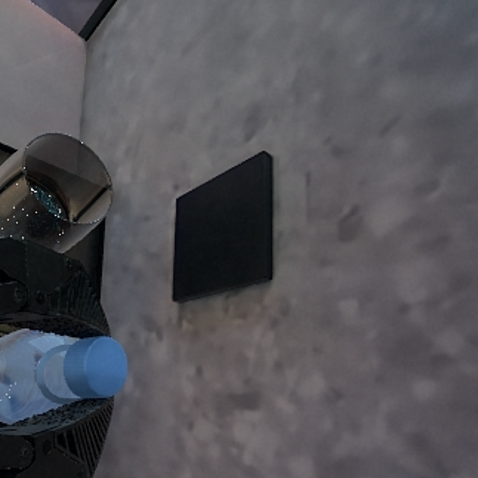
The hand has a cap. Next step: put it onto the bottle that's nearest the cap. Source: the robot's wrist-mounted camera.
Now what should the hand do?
Swing the cap's back end 17.5 degrees toward the camera, pivoting on its leading end. Shift the cap 2 mm down in the image and 2 mm toward the camera. Then push it straight on.
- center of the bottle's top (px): x=76, y=373
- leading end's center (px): x=87, y=368
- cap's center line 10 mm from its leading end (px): x=102, y=366
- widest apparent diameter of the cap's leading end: 60 px
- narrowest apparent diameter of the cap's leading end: 46 px
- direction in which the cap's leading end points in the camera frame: [-0.89, 0.10, 0.44]
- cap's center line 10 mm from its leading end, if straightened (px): x=97, y=367
